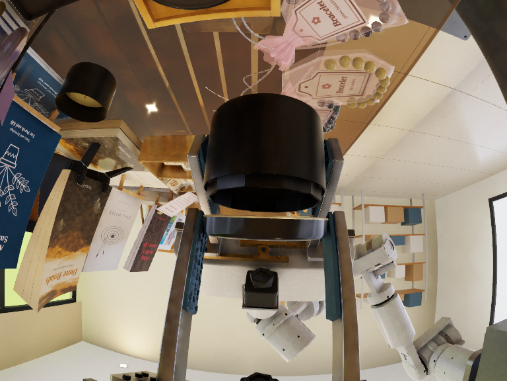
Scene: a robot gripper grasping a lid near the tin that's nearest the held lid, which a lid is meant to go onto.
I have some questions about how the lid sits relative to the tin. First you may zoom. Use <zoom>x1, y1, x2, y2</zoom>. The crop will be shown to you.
<zoom>170, 120, 370, 320</zoom>
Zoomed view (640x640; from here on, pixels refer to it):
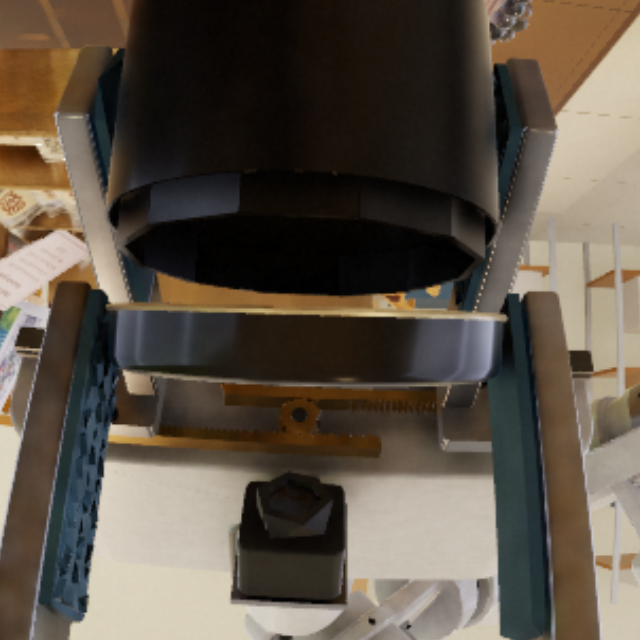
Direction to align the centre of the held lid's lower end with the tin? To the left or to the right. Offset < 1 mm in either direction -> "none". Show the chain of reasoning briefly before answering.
Leading end at [306, 312], tin at [300, 263]
Gap along the axis ≈ 6.8 mm
Pushed straight on, it lands at [308, 273]
Its miss has a component of 8.7 px to the right
Scale that way ≈ 6.01 px/mm
Offset = 8.7 / 6.01 = 1.4 mm
=> left
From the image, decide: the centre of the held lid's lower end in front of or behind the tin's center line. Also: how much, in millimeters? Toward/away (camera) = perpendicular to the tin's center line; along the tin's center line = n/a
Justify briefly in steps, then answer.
Leading end at [306, 312], tin at [300, 263]
Gap along the axis ≈ 6.8 mm
Pushed straight on, it lands at [308, 273]
Its miss has a component of 9.5 px away from the viewer
Scale that way ≈ 1.27 px/mm
Offset = 9.5 / 1.27 = 7.5 mm
=> behind, 7.5 mm
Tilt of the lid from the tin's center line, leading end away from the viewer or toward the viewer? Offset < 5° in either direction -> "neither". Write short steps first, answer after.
If it were straight, the lid would be seen about 81° from end-on
It's seen about 89° from end-on
Its rear end leans 89 - 81 = 8° away from the viewer, so its leading end points toward the viewer
=> toward
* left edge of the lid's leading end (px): [111, 305]
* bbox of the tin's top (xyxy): [120, 211, 485, 296]
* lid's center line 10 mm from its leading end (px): [304, 371]
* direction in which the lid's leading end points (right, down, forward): [0.03, -0.99, 0.13]
